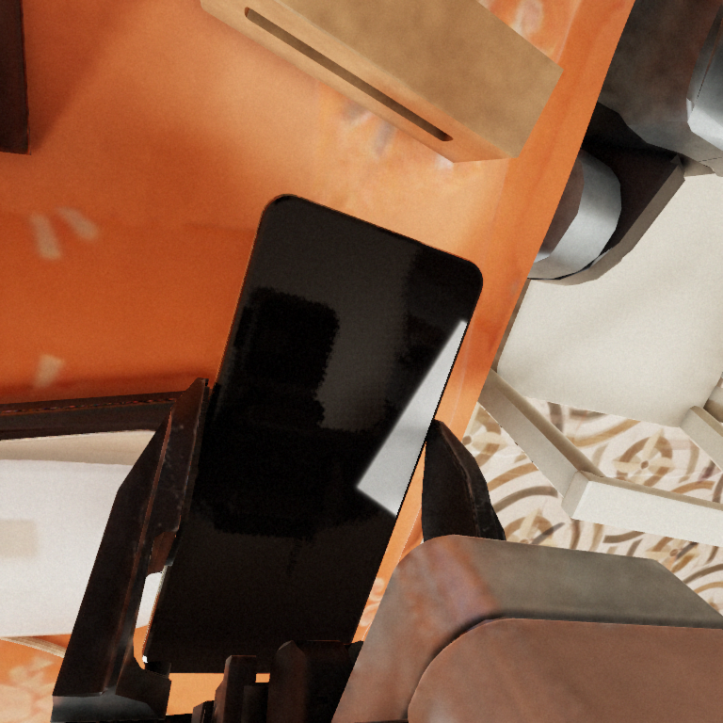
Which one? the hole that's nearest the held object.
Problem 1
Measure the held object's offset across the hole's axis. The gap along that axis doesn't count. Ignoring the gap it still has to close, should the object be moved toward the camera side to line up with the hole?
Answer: No
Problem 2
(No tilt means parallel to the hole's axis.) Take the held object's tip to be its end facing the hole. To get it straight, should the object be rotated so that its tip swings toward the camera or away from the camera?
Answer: Toward the camera
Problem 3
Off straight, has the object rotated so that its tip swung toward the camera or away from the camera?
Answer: Away from the camera
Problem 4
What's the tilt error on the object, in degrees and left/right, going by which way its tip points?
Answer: 7° left
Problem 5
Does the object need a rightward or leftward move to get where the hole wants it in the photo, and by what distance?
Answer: Leftward, 27.5 mm
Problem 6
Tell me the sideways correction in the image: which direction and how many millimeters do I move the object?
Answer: Left, 27.5 mm
